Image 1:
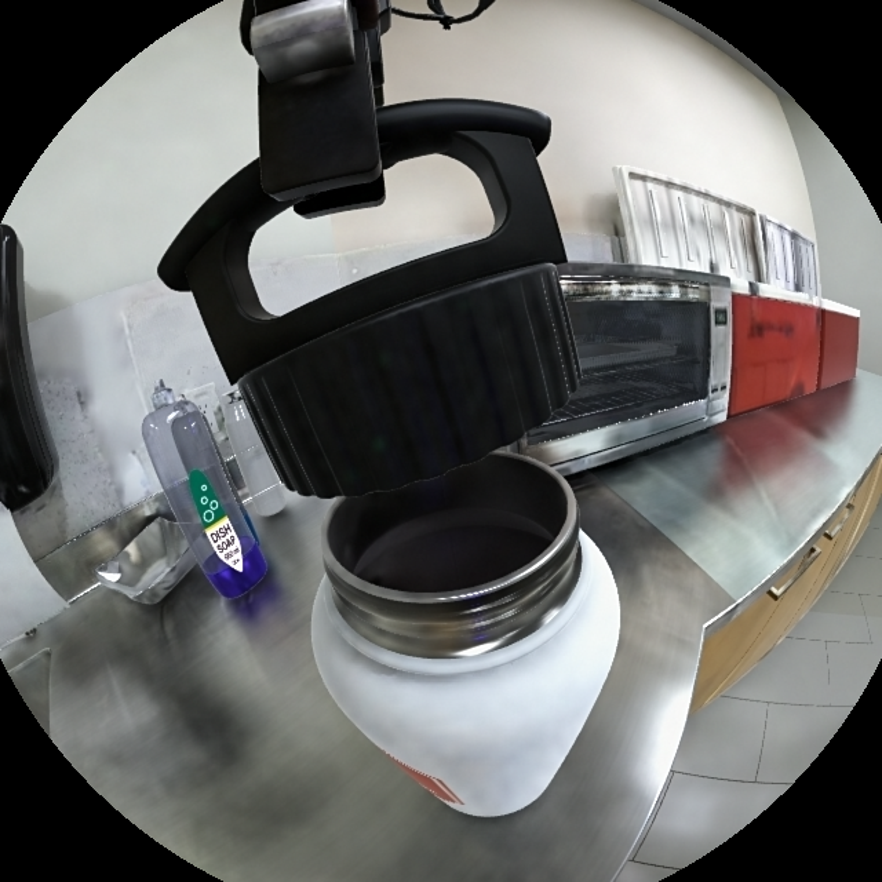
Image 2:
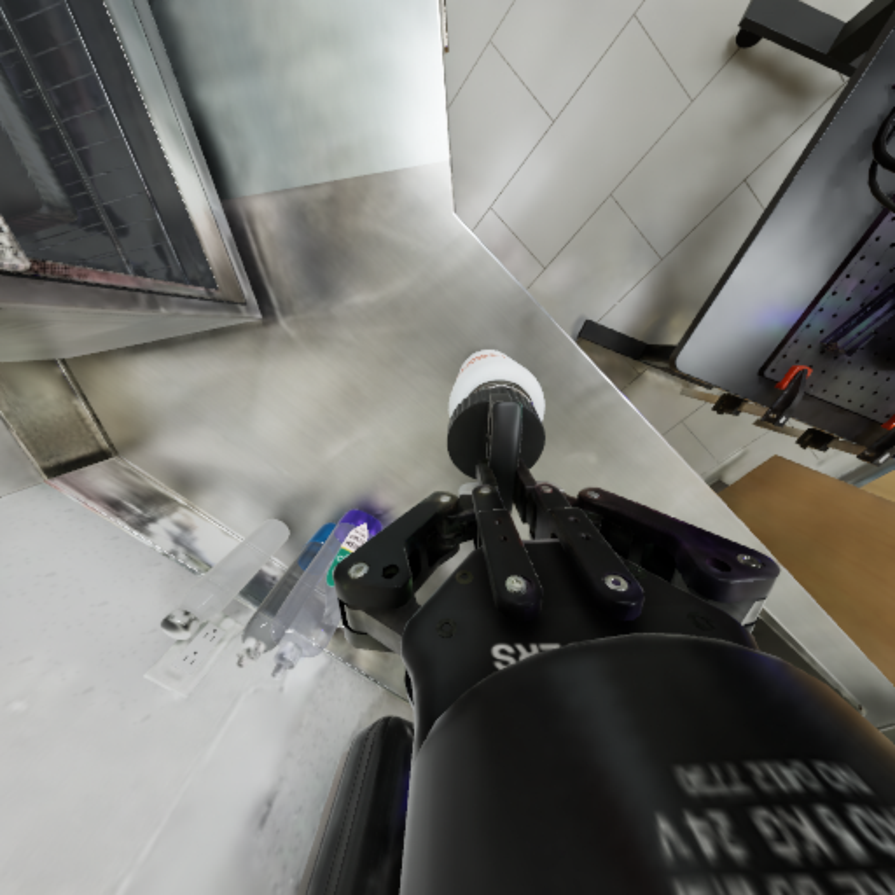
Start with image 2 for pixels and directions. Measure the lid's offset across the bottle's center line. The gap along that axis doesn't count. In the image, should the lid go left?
No
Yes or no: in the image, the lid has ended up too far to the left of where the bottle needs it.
Yes
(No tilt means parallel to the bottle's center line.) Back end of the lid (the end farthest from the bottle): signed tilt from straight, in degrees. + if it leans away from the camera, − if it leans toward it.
10°
